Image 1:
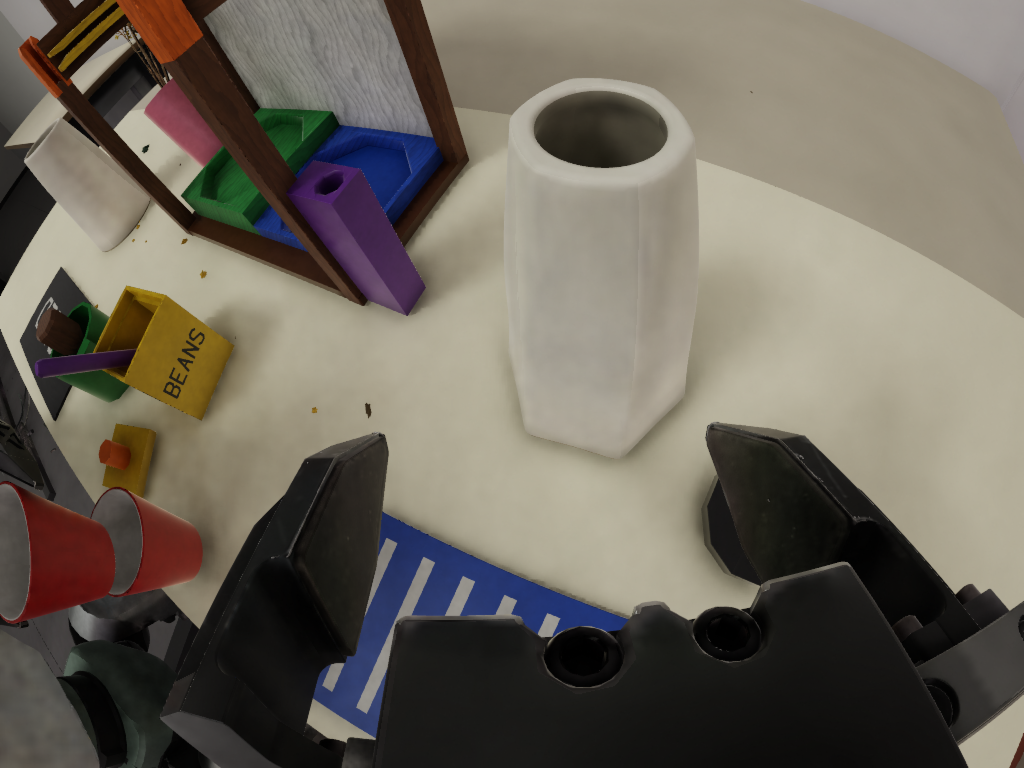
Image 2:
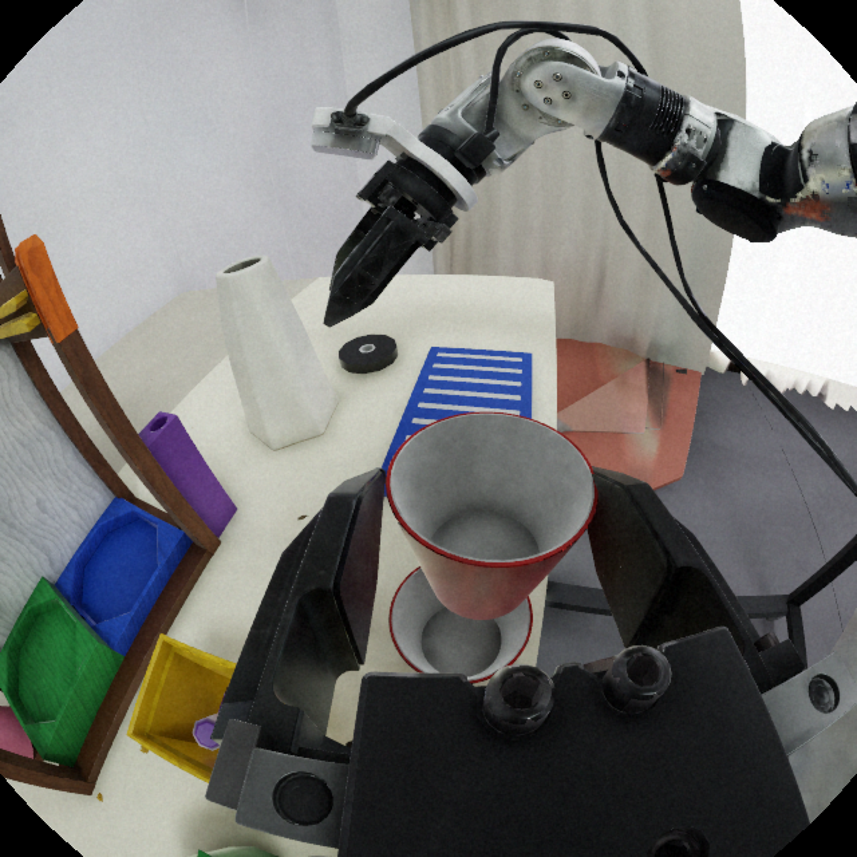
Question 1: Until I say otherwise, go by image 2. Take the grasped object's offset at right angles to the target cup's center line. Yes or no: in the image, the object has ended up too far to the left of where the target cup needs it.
No
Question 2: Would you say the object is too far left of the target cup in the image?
No
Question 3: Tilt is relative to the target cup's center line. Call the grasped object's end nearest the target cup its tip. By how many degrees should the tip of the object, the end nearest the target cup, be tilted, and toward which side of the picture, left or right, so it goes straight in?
1.8° to the right
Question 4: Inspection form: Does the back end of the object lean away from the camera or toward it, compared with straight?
The back end leans 4.8° away from the camera.
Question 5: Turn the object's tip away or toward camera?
away
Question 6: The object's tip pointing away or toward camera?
toward
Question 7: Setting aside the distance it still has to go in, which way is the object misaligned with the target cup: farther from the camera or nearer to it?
Farther
